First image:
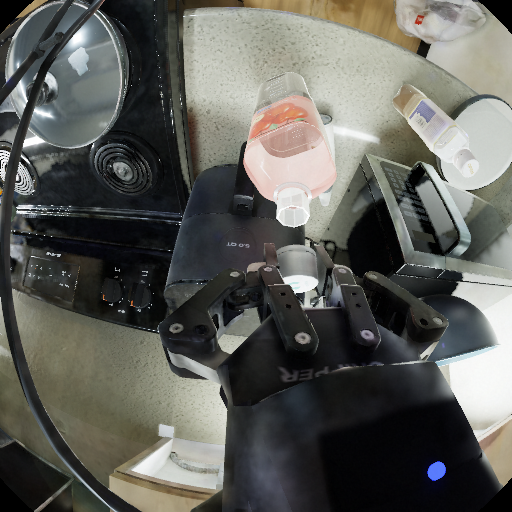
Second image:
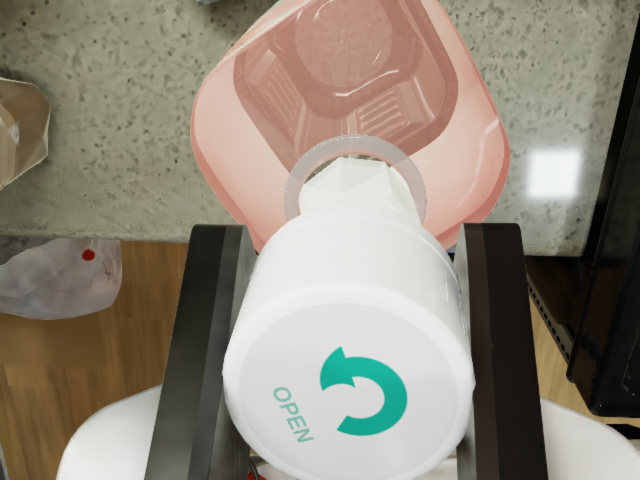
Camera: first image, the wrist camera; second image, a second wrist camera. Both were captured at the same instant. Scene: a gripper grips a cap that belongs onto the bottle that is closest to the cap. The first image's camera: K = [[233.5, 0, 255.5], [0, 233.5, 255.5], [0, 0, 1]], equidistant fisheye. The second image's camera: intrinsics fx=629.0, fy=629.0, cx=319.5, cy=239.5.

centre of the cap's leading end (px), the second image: [354, 300]

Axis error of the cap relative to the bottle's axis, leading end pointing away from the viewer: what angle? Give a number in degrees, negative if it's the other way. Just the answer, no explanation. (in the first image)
-1

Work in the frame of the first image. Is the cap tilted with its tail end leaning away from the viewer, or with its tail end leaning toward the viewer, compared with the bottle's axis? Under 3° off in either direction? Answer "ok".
ok
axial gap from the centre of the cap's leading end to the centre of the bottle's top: 0.0322 m
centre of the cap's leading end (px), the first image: [294, 256]
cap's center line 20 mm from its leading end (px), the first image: [296, 281]
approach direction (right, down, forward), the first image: [0.08, -0.85, 0.53]
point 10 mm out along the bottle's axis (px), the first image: [293, 226]

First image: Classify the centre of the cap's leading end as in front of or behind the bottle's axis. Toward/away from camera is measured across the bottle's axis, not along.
behind

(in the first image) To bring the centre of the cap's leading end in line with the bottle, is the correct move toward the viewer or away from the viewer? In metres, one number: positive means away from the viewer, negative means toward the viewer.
-0.0069
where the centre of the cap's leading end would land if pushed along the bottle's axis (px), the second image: [350, 216]
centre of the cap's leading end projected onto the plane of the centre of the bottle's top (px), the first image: [293, 222]
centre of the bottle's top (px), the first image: [293, 216]

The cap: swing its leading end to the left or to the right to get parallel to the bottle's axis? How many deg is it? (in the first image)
right, 4°

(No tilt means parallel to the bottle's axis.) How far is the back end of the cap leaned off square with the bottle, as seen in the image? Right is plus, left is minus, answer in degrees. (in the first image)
4°
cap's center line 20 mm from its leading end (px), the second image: [347, 383]
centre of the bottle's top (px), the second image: [359, 247]
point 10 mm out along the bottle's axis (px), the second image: [360, 271]

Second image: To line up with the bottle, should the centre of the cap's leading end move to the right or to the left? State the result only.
right

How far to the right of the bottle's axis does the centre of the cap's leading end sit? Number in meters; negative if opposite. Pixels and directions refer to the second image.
-0.0013
